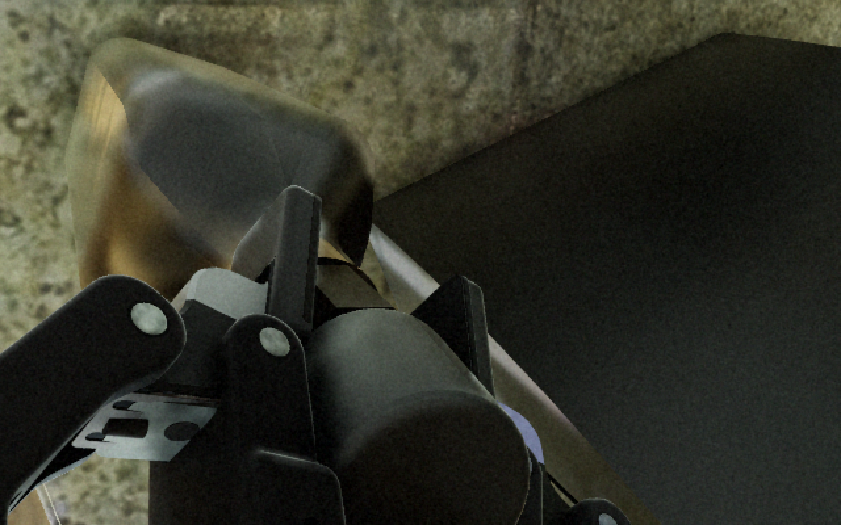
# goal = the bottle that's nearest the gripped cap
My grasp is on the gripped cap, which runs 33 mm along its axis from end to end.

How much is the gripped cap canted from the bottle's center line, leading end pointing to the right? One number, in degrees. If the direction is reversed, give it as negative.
3.3
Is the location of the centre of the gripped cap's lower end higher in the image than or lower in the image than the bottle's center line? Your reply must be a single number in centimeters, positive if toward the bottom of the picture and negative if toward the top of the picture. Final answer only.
0.2
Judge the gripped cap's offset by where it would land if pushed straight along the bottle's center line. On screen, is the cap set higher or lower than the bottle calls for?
lower
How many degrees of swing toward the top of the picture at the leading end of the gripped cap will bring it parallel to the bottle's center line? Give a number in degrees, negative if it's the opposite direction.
-2.1
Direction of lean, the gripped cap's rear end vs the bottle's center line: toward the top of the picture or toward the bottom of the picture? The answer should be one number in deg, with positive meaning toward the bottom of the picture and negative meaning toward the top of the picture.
2.1
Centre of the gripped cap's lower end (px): (364, 391)
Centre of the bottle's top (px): (358, 374)
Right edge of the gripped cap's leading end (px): (451, 379)
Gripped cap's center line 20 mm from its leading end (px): (400, 452)
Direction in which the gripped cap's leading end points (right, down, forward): [-0.32, -0.31, 0.89]
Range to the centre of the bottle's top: 15.1 cm
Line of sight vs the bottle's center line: 29.5°
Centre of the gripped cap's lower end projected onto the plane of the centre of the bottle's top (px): (360, 387)
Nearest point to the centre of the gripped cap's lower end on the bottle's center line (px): (361, 378)
